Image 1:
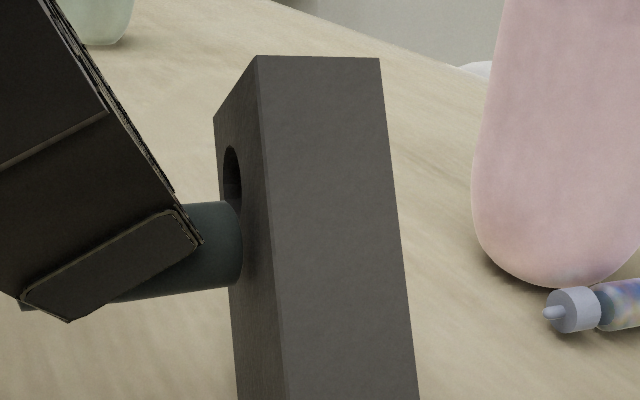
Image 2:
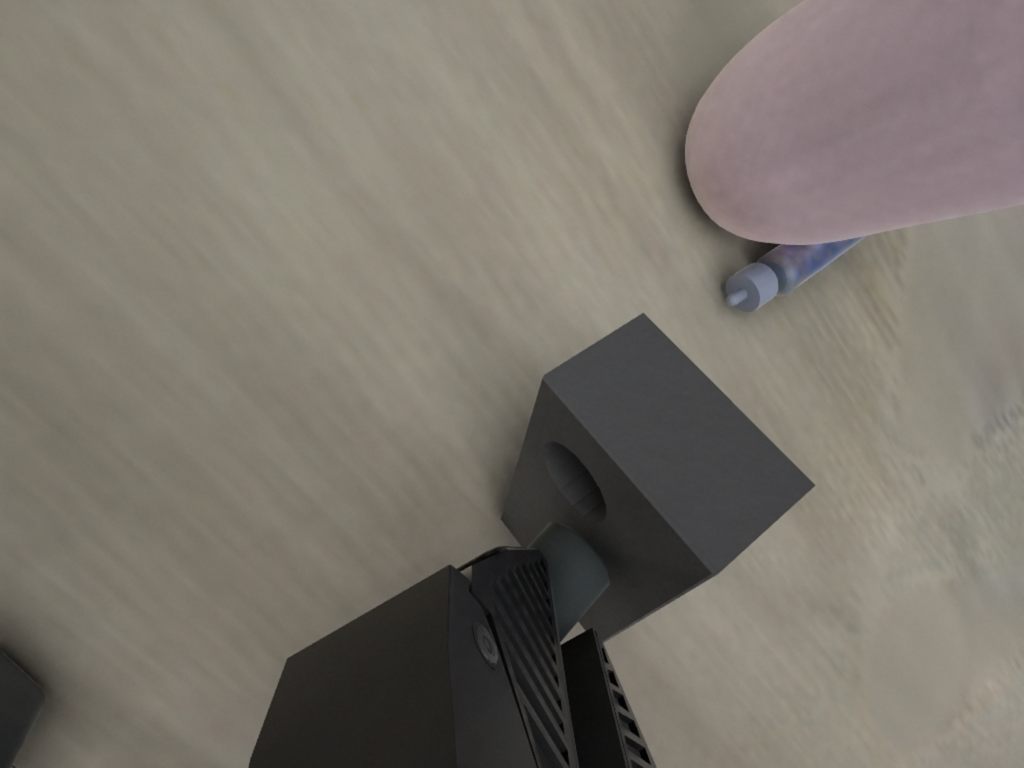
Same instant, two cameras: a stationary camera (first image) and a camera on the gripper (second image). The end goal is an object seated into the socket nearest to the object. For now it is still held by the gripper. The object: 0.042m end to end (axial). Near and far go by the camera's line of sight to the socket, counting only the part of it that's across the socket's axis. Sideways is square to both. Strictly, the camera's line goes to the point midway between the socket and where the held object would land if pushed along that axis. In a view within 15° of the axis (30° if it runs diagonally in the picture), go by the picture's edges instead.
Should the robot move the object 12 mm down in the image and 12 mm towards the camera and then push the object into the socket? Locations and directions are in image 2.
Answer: Not yet. That move goes the wrong way. Swing the object's back end 7° up in the image, pivoting on its leading end. Shift the object 12 mm up in the image and 12 mm towards the camera. Then slide it straight in.
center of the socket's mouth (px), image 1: [231, 186]
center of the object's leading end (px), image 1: [231, 242]
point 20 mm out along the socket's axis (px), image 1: [143, 190]
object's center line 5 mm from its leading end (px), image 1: [208, 245]
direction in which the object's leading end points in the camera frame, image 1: [0.89, -0.08, 0.46]
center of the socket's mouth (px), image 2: [573, 481]
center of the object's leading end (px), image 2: [580, 551]
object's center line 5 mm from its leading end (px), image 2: [564, 567]
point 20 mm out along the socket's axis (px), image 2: [496, 537]
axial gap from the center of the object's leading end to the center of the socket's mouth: 4 mm
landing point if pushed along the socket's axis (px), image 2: [592, 542]
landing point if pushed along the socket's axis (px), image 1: [247, 241]
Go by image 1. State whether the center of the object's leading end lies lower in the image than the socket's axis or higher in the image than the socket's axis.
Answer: lower
